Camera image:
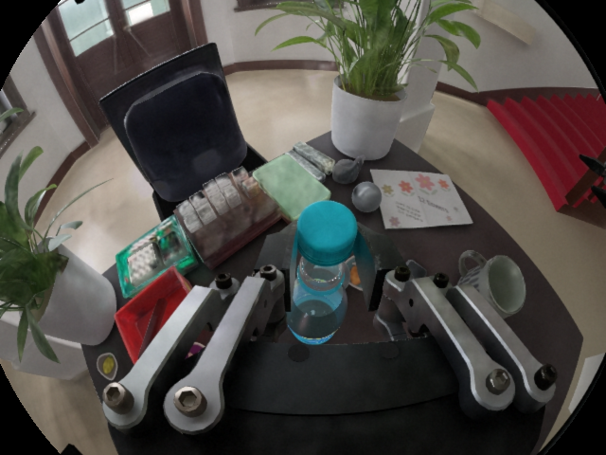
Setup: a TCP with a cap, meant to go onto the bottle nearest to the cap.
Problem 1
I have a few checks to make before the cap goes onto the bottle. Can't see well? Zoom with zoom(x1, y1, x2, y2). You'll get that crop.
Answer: zoom(250, 190, 380, 320)
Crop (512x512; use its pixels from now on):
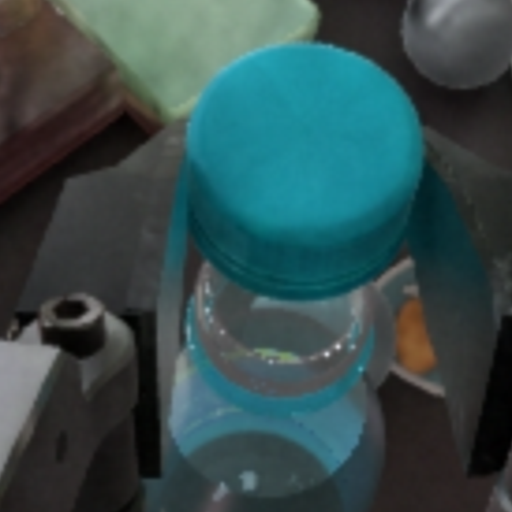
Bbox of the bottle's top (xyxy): [202, 213, 371, 370]
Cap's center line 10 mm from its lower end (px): [303, 161]
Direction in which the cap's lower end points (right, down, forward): [0.02, 0.50, 0.86]
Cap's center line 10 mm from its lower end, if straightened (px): [303, 159]
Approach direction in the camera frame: [0.01, 0.52, 0.85]
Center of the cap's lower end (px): [298, 196]
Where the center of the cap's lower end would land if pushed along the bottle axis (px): [294, 220]

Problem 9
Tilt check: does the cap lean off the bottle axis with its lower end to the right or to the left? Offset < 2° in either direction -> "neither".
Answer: neither
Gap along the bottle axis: 7 mm
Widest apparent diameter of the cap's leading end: 230 px
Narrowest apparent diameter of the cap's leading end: 203 px
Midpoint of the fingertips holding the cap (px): [294, 138]
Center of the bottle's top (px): [287, 289]

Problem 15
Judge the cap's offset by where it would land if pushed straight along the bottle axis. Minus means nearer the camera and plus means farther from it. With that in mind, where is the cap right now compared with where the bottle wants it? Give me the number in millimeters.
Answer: +11 mm

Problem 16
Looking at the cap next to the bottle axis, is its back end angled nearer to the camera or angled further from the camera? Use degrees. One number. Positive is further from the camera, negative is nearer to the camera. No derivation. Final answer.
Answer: -1
